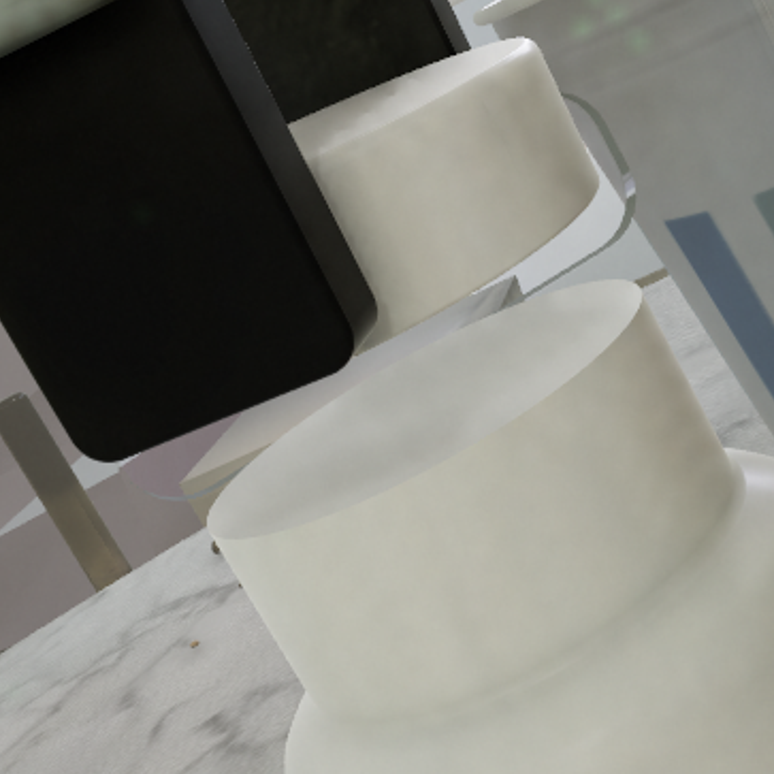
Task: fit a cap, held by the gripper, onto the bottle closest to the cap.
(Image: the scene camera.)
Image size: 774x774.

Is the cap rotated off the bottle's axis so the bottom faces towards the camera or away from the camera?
Away
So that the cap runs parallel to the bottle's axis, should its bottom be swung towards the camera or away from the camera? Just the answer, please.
Towards
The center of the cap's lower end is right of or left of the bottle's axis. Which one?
Left
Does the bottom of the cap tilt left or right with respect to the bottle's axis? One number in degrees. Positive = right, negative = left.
-3
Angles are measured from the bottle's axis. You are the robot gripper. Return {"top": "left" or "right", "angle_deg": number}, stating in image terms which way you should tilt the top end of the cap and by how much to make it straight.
{"top": "left", "angle_deg": 3}
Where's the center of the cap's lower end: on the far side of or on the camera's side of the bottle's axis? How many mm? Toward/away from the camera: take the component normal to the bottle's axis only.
1.8 mm to the far side
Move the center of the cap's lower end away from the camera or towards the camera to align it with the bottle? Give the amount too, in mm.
1.8 mm towards
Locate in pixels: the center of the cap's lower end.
x=345, y=298
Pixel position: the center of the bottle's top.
x=424, y=397
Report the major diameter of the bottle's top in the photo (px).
491
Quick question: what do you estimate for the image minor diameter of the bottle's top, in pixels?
108
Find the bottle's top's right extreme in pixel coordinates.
x=634, y=278
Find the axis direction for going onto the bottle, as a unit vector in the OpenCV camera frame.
[0.46, 0.87, 0.20]
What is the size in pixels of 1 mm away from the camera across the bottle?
2.6
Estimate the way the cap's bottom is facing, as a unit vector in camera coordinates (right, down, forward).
[0.40, 0.89, 0.22]
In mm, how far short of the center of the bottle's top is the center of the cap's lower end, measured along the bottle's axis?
10.3 mm
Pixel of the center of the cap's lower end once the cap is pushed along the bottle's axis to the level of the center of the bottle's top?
x=405, y=403
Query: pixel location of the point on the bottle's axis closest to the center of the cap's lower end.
x=365, y=291
